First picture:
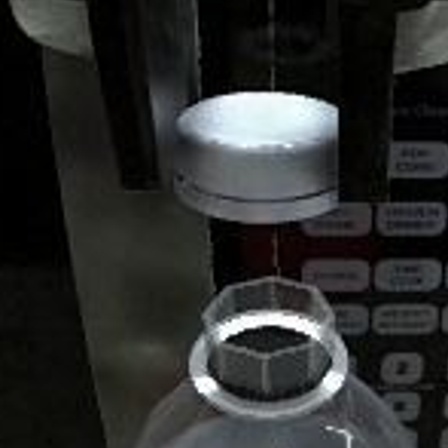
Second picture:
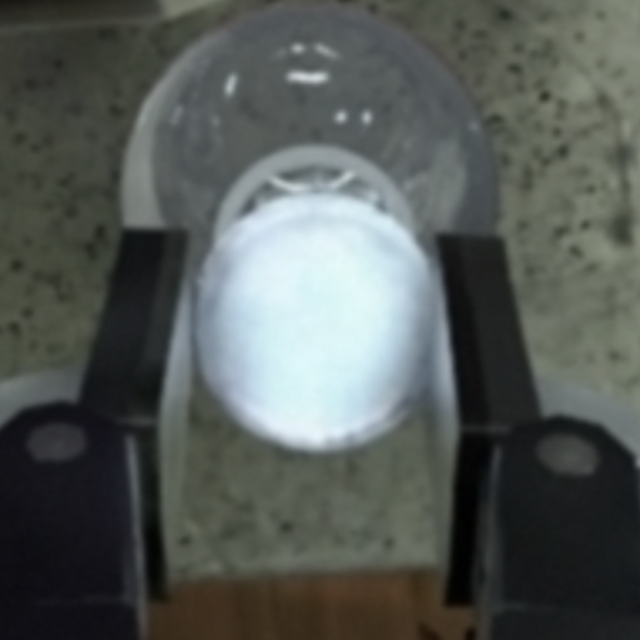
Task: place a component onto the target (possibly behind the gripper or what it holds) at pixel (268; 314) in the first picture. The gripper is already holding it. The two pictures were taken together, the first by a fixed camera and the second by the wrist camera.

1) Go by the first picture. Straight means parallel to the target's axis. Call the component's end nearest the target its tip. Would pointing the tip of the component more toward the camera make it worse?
Yes
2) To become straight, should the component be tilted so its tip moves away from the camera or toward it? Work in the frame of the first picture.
It should be tilted so its tip moves away from the camera.
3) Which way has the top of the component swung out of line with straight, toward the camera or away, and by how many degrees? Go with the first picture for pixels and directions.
Away from the camera, 7.6°
